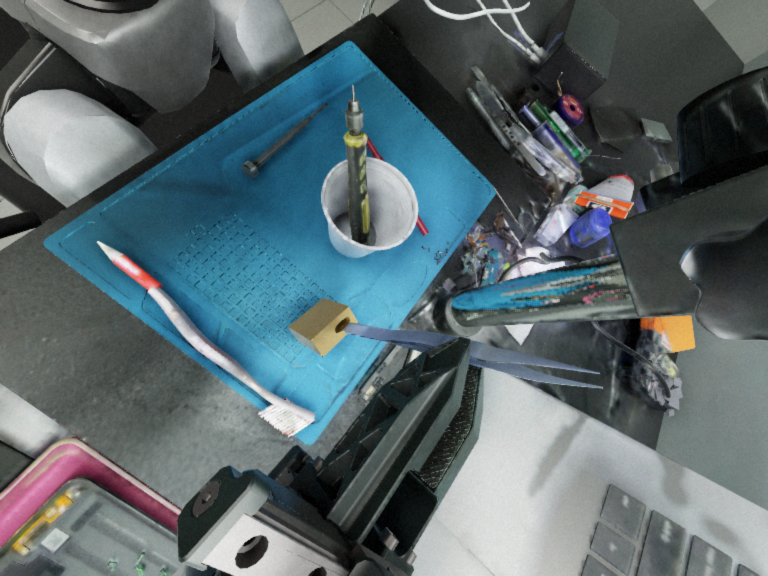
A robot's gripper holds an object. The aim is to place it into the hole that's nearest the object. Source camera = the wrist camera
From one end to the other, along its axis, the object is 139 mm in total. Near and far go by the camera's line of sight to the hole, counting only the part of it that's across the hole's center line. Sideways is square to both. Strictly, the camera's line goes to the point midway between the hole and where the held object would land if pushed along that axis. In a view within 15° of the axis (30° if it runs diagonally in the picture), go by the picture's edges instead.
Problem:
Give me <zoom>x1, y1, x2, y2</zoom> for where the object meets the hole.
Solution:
<zoom>290, 280, 390, 380</zoom>
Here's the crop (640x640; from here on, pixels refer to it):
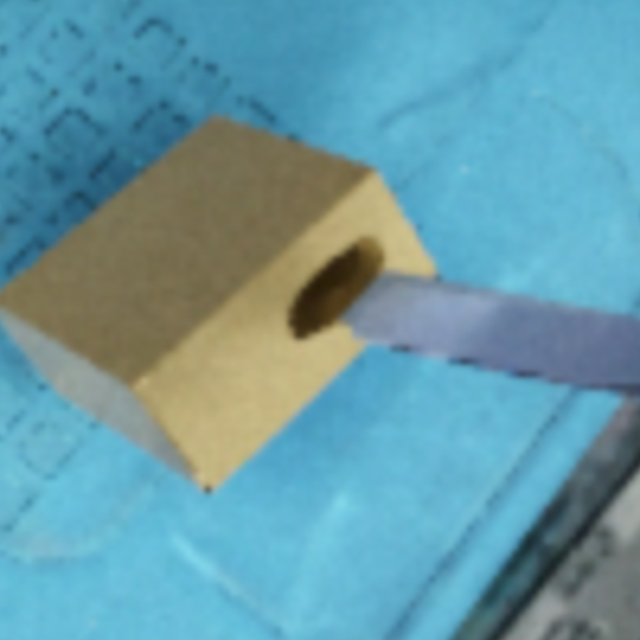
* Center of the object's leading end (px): (364, 299)
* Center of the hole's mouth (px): (336, 288)
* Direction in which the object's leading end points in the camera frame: [-0.67, -0.02, 0.74]
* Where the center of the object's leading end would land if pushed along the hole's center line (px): (318, 279)
